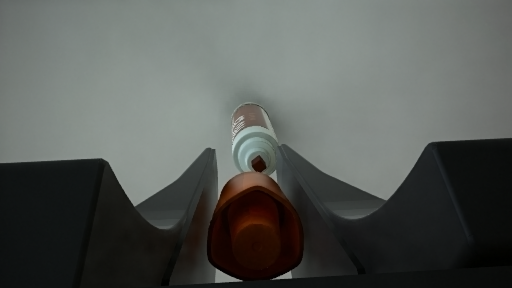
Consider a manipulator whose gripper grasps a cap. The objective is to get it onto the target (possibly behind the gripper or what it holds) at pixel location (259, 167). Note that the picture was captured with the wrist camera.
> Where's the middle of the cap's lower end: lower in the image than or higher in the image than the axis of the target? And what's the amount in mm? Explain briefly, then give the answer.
Leading end at (251, 202), target at (259, 167)
Gap along the axis ≈ 43.5 mm
Pushed straight on, it lands at (247, 163)
Its miss has a component of 4.2 px up in the image
Scale that way ≈ 3.1 px/mm
Offset = 4.2 / 3.1 = 1.4 mm
=> 1.4 mm higher
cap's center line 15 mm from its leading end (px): (253, 223)
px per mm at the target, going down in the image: 3.1
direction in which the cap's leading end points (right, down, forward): [-0.04, -0.18, 0.98]
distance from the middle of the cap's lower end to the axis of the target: 4.0 mm
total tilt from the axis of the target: 0°
